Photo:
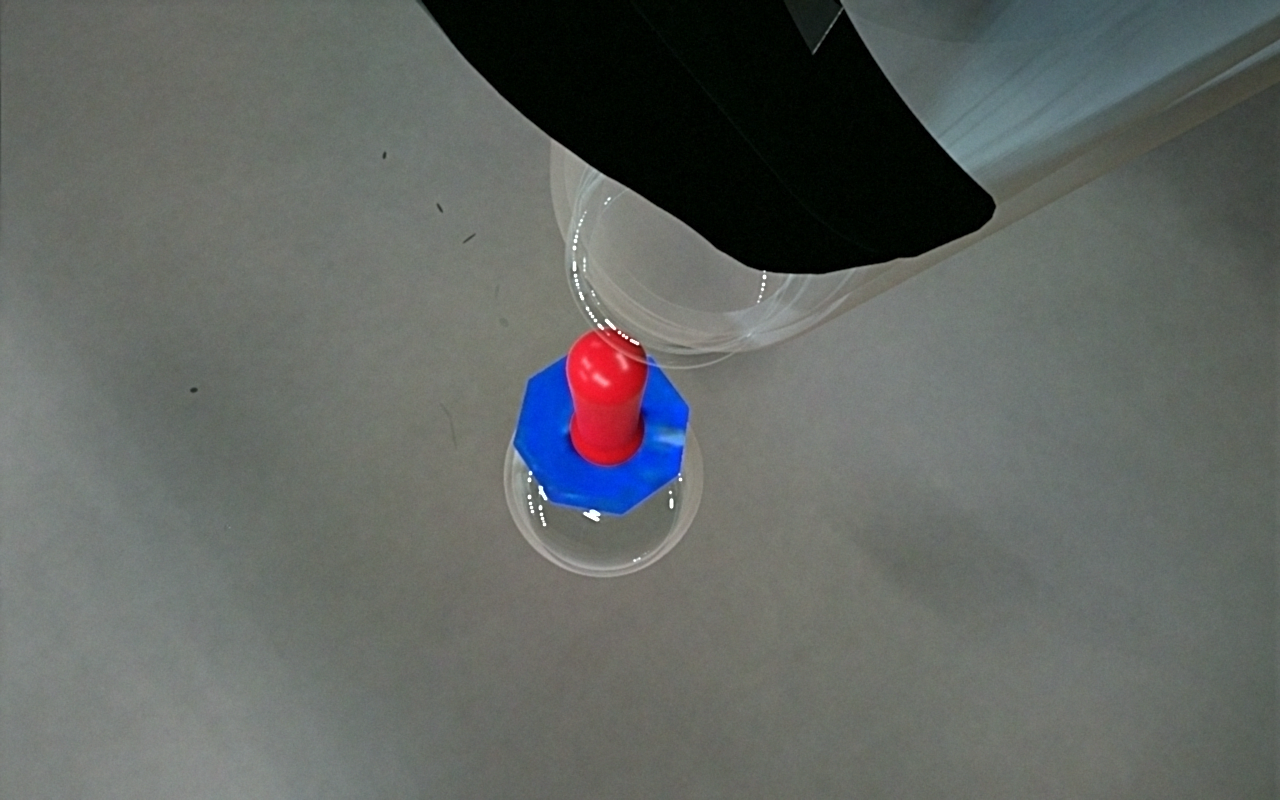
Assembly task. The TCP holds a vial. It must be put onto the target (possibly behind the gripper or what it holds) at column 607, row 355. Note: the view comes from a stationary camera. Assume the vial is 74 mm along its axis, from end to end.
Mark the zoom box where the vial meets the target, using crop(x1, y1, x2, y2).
crop(530, 120, 900, 490)
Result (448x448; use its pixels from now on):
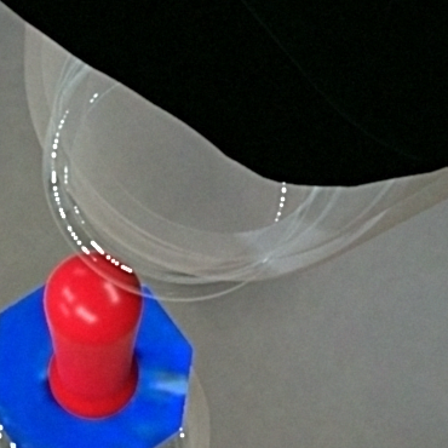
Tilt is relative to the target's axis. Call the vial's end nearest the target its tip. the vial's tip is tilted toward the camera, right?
no
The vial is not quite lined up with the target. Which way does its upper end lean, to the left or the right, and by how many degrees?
To the right, 7°
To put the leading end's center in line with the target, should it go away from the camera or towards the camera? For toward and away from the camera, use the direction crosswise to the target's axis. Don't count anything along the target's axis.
towards
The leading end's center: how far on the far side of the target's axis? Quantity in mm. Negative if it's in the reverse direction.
1
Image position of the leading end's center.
x=174, y=173
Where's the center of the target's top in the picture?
x=94, y=285
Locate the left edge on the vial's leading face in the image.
x=42, y=154
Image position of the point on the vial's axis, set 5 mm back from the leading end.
x=186, y=153
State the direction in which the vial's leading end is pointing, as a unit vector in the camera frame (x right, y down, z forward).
[-0.15, 0.11, 0.98]
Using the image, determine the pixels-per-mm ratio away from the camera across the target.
7.7
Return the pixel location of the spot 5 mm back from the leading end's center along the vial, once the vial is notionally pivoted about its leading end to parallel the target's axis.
x=180, y=143
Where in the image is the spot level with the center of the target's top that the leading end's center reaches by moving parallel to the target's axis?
x=152, y=284
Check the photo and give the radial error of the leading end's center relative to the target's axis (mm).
7
